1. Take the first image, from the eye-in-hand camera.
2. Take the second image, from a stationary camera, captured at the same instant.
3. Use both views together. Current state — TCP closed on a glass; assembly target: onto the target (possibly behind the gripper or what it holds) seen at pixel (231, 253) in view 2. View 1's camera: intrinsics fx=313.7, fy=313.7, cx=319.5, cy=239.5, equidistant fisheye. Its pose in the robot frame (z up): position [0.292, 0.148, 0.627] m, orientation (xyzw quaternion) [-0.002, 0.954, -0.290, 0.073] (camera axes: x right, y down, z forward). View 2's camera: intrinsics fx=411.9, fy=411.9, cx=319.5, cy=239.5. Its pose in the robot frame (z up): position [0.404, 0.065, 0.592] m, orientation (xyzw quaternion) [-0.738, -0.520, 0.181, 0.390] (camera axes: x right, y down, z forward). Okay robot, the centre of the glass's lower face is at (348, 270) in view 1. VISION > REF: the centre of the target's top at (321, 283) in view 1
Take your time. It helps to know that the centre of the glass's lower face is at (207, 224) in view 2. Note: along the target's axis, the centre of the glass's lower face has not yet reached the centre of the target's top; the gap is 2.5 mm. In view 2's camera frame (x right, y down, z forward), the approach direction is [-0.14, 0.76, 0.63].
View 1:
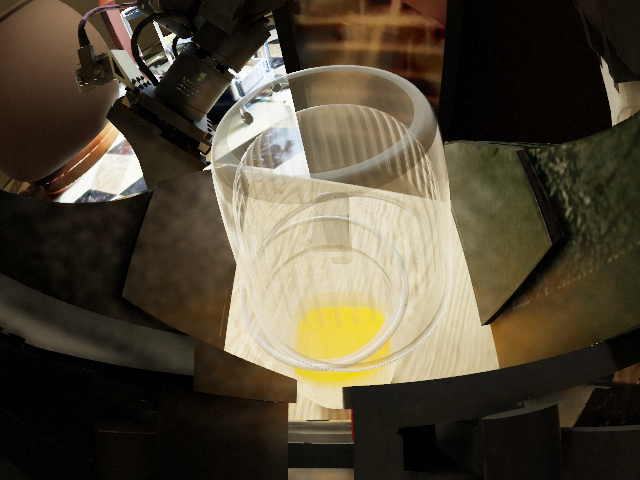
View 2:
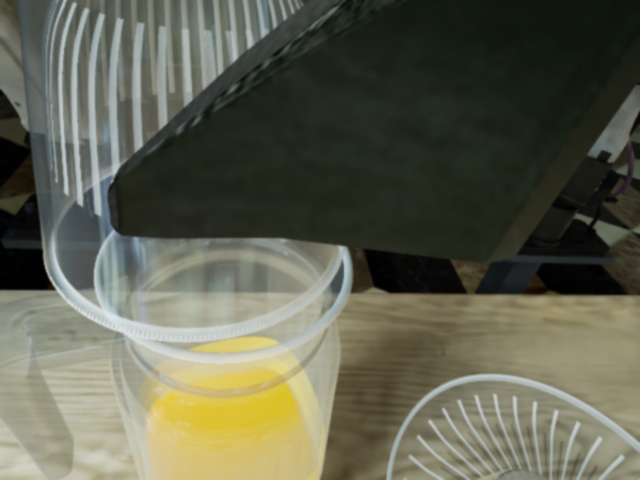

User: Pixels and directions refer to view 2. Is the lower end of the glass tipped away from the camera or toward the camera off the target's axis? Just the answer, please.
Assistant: away
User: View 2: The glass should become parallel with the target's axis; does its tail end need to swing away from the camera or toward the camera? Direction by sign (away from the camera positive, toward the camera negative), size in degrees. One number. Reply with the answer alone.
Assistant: 2
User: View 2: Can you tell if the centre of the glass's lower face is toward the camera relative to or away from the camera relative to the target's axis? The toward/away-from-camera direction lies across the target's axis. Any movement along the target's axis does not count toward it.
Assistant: away
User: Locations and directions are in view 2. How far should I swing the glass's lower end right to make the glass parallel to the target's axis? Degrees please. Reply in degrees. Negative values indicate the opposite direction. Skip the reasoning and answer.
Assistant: -1
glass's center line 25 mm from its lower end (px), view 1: (342, 236)
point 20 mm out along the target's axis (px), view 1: (314, 260)
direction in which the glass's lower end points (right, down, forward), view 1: [0.17, 0.57, 0.81]
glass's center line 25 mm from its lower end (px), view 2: (202, 155)
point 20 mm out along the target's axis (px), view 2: (232, 199)
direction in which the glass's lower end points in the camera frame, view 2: [-0.13, 0.74, 0.66]
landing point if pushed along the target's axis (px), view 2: (207, 231)
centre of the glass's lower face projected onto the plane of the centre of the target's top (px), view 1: (349, 272)
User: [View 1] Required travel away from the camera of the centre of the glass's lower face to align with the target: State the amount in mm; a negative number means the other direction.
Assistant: -2.3
